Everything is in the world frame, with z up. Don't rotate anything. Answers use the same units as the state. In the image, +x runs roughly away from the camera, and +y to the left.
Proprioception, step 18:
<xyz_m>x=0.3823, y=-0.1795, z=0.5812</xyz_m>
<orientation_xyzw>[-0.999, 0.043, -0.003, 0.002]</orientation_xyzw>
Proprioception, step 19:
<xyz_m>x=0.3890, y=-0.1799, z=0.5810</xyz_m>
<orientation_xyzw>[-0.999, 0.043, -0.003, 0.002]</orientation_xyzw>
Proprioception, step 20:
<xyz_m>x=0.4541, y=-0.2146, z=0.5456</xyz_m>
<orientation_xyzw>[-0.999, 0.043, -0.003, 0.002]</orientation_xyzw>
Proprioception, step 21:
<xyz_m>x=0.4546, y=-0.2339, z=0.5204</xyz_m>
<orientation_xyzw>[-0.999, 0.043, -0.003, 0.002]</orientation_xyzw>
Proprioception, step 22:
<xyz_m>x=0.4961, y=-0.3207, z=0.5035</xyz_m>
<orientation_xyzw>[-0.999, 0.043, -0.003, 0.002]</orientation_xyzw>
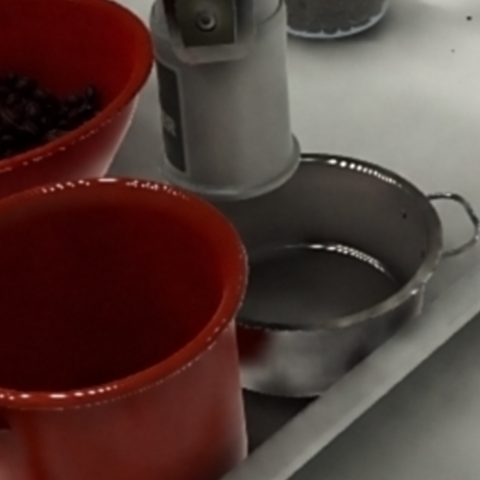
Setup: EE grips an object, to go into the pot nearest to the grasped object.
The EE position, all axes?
x=0.4961, y=-0.3207, z=0.5035
